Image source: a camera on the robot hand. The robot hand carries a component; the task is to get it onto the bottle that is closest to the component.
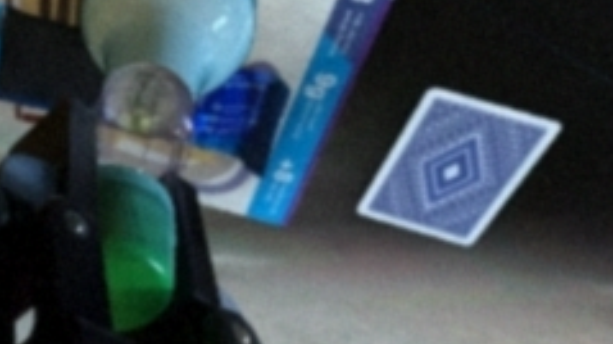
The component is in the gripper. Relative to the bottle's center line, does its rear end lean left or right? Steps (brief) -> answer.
Leading end at (109, 210)
10 mm back along its center line: (107, 248)
If it were straight, that would be at (99, 247)
The difference has a component of 7.8 px right
At about 5.27 px/mm, that's 7.8 / 5.27 = 1.5 mm
Its rear end leans asin(1.5 / 10) = 9° that way, so its leading end points left
Answer: Right
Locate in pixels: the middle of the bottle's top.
(125, 192)
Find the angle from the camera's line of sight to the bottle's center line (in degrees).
44°
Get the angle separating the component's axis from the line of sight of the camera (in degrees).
45°
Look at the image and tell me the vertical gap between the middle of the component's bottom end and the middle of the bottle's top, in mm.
6.2 mm
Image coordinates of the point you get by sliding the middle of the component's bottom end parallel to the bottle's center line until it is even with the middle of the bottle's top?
(114, 189)
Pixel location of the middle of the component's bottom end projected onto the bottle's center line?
(120, 213)
